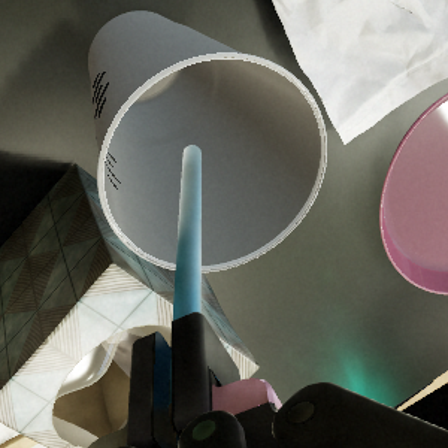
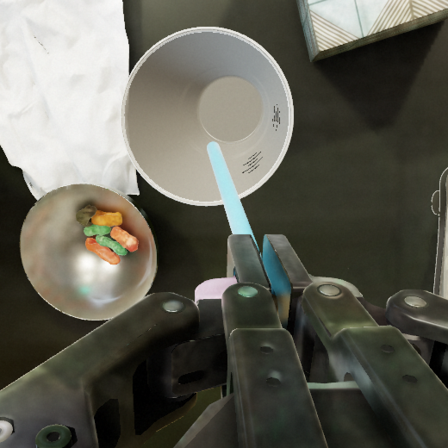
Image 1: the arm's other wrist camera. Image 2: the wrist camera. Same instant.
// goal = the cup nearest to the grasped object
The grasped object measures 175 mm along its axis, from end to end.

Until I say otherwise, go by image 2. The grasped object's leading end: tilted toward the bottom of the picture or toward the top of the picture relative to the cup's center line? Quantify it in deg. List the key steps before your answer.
Leading end at [212, 147]
50 mm back along its center line: [223, 176]
If it were straight, that would be at [200, 157]
The difference has a component of 19.5 px toward the bottom of the picture
At about 2.13 px/mm, that's 19.5 / 2.13 = 9.2 mm
Its tail end leans asin(9.2 / 50) = 11° that way, so its leading end points toward the top of the picture
=> up, 11°

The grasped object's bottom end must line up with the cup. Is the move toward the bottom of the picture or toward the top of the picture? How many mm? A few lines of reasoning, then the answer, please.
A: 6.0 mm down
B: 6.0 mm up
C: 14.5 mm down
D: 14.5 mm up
Leading end at [212, 147], cup at [204, 120]
Gap along the axis ≈ 3.4 mm
Pushed straight in, it lands at [213, 146]
Its miss has a component of 26.4 px toward the bottom of the picture
Scale that way ≈ 1.82 px/mm
Offset = 26.4 / 1.82 = 14.5 mm
=> D

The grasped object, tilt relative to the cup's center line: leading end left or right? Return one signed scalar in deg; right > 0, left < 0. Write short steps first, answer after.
Leading end at [212, 147]
50 mm back along its center line: [223, 176]
If it were straight, that would be at [200, 157]
The difference has a component of 22.3 px right
At about 2.11 px/mm, that's 22.3 / 2.11 = 10.6 mm
Its tail end leans asin(10.6 / 50) = 12° that way, so its leading end points left
=> -12

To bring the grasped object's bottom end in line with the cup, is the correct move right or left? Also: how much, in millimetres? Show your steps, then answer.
Leading end at [212, 147], cup at [204, 120]
Gap along the axis ≈ 3.4 mm
Pushed straight in, it lands at [213, 146]
Its miss has a component of 9.6 px right
Scale that way ≈ 1.77 px/mm
Offset = 9.6 / 1.77 = 5.4 mm
=> left, 5.4 mm
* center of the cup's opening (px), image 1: [217, 169]
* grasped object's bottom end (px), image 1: [192, 152]
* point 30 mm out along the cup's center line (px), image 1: [240, 202]
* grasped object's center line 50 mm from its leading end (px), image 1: [190, 202]
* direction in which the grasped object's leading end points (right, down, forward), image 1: [-0.06, -0.50, 0.87]
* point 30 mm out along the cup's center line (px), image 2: [196, 122]
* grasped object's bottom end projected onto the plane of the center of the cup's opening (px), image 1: [190, 149]
